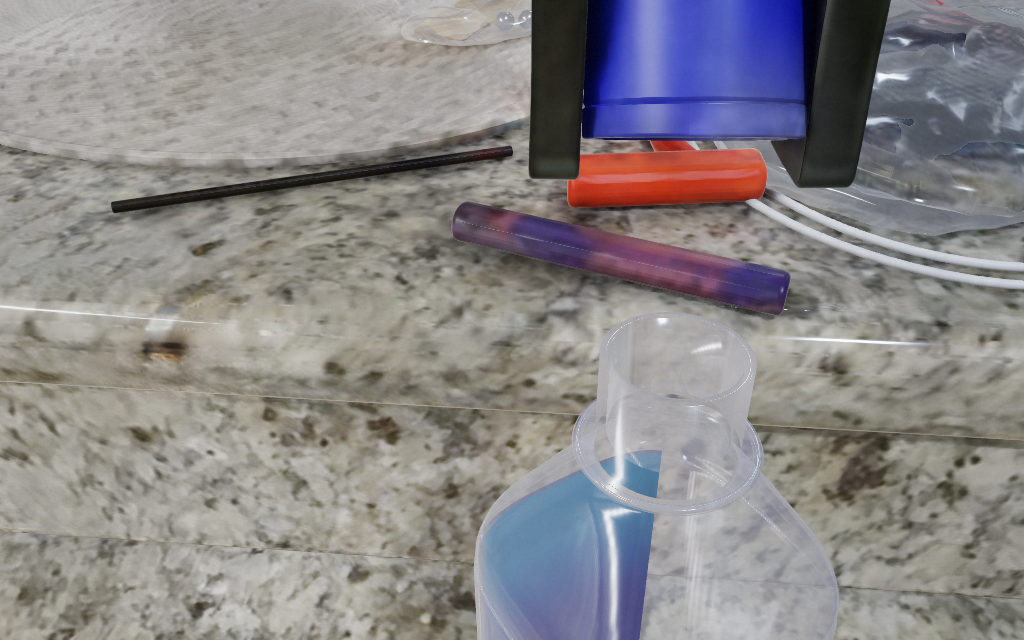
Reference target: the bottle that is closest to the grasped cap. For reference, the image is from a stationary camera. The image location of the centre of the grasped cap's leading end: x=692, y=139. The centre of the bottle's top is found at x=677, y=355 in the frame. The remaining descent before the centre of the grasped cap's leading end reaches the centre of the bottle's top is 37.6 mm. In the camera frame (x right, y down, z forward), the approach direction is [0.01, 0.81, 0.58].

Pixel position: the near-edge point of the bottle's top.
x=671, y=405
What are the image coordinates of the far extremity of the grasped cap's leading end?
x=696, y=140
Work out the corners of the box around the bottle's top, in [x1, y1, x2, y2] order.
[599, 311, 756, 407]
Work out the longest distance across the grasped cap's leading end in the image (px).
226 px
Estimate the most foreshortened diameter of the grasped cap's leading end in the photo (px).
5 px
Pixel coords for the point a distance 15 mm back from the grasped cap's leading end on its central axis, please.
x=697, y=26
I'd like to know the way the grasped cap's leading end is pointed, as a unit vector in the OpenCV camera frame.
[-0.01, 0.98, 0.18]
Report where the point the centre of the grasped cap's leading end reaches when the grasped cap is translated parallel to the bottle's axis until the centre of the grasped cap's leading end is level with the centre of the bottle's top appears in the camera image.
x=666, y=353
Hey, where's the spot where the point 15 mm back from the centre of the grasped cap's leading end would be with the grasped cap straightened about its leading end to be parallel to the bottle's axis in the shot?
x=705, y=30
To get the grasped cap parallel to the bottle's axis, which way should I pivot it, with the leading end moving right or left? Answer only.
left
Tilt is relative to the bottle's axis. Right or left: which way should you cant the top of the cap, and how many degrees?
Right, 5 degrees
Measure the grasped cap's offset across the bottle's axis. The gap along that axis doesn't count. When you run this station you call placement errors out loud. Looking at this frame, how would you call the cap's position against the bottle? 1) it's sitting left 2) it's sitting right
1
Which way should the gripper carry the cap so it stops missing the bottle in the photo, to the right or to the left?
It should carry it to the right.
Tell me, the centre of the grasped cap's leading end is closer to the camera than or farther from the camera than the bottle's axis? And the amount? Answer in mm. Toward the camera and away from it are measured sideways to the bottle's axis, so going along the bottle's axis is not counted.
farther, 0.2 mm
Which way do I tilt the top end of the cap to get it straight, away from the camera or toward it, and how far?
Toward the camera, 25 degrees
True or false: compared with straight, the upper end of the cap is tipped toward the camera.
False
